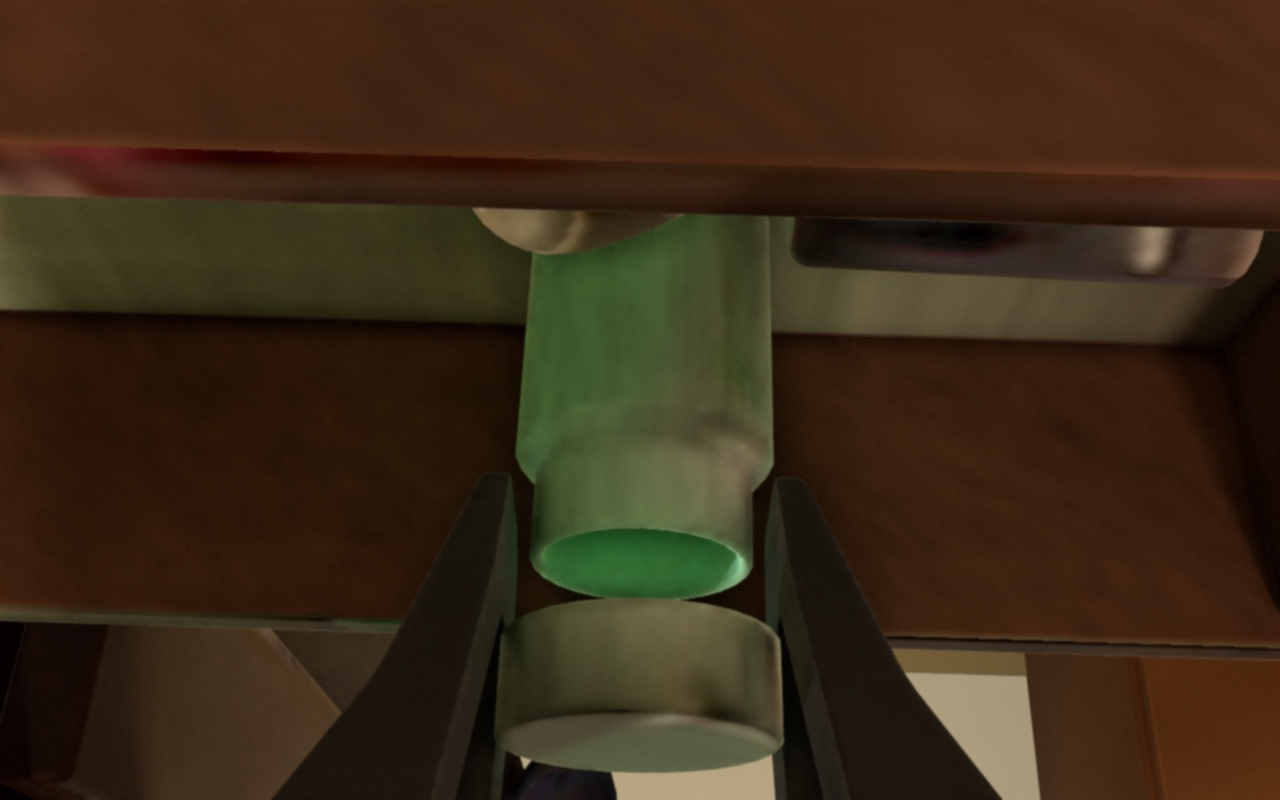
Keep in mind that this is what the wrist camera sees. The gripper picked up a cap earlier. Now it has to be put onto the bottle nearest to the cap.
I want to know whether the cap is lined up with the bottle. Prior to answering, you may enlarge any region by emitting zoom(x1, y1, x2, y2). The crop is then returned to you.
zoom(400, 400, 800, 800)
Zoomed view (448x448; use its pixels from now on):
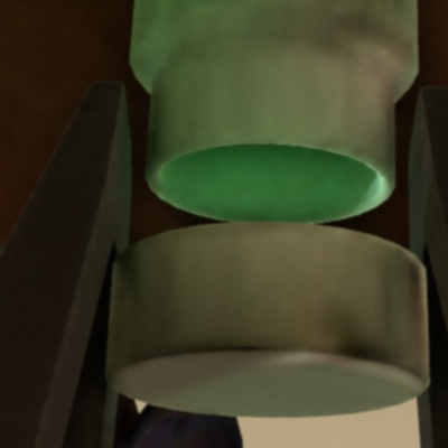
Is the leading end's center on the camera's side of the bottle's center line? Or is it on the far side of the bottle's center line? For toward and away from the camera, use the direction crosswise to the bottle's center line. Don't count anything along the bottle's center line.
camera's side
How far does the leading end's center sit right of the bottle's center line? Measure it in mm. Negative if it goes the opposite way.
0.2
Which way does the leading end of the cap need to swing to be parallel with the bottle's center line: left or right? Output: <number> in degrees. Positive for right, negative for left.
1
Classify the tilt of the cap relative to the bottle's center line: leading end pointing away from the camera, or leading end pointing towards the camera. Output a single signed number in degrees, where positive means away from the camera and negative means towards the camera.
0
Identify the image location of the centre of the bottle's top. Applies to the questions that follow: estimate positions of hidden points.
[270, 186]
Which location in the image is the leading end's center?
[269, 269]
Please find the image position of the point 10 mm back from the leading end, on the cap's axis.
[267, 376]
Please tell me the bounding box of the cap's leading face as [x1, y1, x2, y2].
[113, 219, 425, 310]
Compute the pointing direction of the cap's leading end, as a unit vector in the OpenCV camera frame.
[0.02, -0.89, 0.46]
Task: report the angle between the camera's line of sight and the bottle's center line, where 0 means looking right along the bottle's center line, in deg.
70
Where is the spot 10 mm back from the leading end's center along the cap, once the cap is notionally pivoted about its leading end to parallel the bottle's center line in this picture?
[266, 376]
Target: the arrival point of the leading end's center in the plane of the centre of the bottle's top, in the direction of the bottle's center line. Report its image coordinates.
[272, 176]
